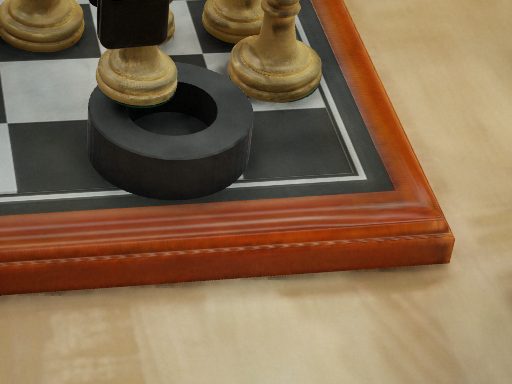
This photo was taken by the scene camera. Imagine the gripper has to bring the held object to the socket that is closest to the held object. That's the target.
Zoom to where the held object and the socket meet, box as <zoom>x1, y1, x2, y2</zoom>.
<zoom>0, 0, 280, 280</zoom>
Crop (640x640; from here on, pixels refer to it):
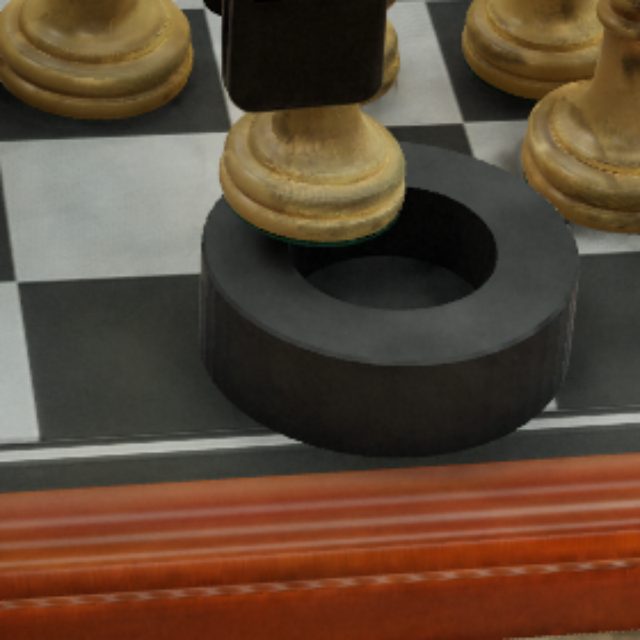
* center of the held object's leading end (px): (311,191)
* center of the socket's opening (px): (391,246)
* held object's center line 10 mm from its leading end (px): (317,137)
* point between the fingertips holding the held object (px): (288,42)
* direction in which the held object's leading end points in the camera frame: [-0.15, 0.77, 0.62]
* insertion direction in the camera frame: [-0.10, 0.77, 0.63]
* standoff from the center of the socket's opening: 8.0 mm
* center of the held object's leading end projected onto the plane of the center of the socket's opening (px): (308,233)
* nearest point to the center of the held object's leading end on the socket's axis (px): (394,203)
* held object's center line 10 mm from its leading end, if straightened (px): (314,136)
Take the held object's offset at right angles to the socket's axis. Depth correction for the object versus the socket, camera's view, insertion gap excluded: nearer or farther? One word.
nearer
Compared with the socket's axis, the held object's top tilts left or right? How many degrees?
right, 3°
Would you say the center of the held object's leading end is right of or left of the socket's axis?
left
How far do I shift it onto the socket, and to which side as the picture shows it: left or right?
12.9 mm to the right
